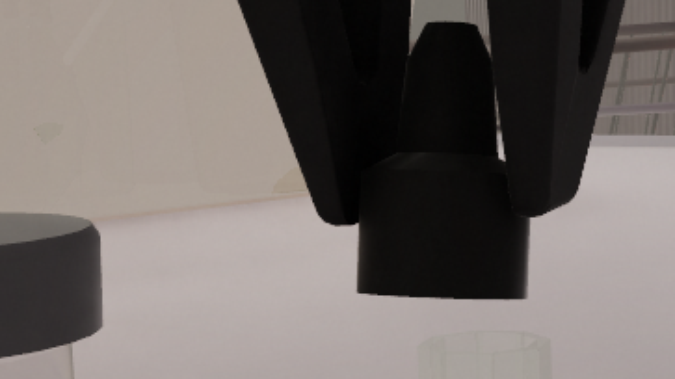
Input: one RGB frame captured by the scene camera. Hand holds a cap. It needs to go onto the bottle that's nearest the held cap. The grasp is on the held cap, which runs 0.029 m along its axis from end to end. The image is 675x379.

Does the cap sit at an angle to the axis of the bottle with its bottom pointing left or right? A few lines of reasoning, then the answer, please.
Bottom at [441, 296]
20 mm back along its center line: [446, 110]
If it were straight, that would be at [436, 109]
The difference has a component of 9.4 px right
At about 9.41 px/mm, that's 9.4 / 9.41 = 1.0 mm
Its back end leans asin(1.0 / 20) = 3° that way, so its bottom points left
So: left

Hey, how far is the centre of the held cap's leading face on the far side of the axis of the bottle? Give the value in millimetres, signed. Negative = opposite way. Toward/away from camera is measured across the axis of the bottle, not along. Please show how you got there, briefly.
Bottom at [441, 296], bottle at [483, 341]
Gap along the axis ≈ 4.3 mm
Pushed straight on, it lands at [442, 335]
Its miss has a component of 6.8 px farther from the camera
Scale that way ≈ 1.8 px/mm
Offset = 6.8 / 1.8 = 3.8 mm
So: +3.8

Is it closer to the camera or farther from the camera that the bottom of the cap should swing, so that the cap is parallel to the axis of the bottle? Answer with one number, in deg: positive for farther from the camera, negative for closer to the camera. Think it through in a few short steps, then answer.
If it were straight, the cap would be seen about 80° from end-on
It's seen about 88° from end-on
Its back end leans 88 - 80 = 8° farther from the camera, so its bottom points closer to the camera
So: +8

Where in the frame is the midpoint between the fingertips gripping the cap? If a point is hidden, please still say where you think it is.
[449, 212]

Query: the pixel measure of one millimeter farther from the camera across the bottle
1.8

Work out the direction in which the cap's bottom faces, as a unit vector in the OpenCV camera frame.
[-0.02, 1.00, 0.02]

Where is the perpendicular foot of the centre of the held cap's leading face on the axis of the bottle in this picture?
[482, 301]
